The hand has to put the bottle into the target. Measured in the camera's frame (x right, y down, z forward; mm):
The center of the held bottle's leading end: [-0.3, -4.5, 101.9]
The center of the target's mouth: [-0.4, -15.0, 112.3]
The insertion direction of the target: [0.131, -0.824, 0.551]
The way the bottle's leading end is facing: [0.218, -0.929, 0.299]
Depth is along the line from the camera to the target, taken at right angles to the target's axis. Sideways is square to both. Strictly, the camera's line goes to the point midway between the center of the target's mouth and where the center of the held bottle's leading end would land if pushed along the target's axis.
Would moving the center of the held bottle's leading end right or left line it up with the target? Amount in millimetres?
Left, 1.7 mm
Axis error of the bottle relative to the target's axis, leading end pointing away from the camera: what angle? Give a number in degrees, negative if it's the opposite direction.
-16.0
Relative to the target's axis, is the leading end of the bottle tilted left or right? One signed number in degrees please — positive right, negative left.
3.6
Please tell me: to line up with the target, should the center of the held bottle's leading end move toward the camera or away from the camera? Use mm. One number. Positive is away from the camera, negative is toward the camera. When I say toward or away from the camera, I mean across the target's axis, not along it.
3.0
